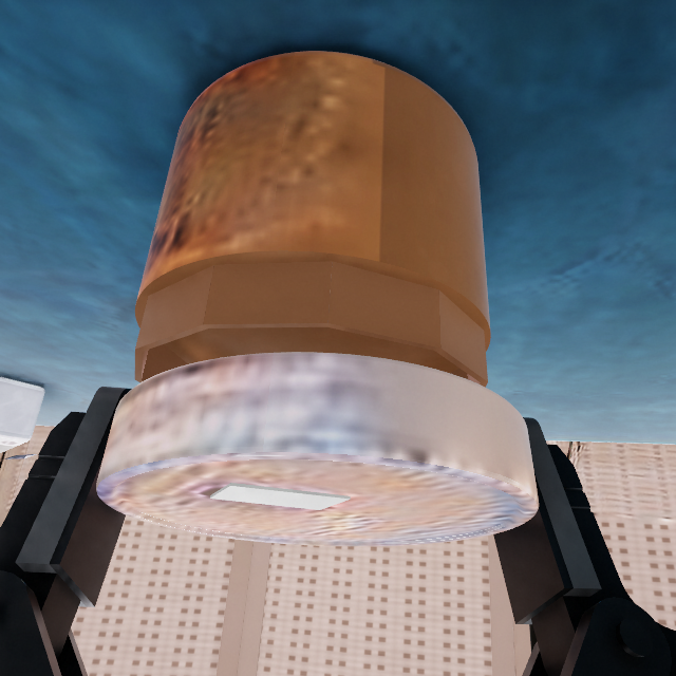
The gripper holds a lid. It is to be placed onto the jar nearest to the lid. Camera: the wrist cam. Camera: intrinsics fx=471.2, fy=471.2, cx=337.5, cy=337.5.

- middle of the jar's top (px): (310, 395)
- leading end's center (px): (322, 445)
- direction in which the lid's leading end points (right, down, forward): [0.03, -0.86, 0.52]
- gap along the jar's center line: 10.9 mm
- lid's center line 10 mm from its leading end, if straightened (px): (319, 493)
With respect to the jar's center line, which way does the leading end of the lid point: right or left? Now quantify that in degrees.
left, 1°
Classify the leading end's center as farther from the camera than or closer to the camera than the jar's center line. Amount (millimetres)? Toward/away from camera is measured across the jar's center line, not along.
farther, 0.6 mm
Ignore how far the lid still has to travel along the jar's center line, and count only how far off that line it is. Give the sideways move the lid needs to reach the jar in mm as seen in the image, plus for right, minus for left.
-3.3 mm
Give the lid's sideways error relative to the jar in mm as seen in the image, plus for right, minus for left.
+3.3 mm
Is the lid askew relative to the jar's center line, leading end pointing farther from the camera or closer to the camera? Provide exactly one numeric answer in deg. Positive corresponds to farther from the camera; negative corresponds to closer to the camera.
8
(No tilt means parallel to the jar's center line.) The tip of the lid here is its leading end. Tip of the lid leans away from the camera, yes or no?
Yes
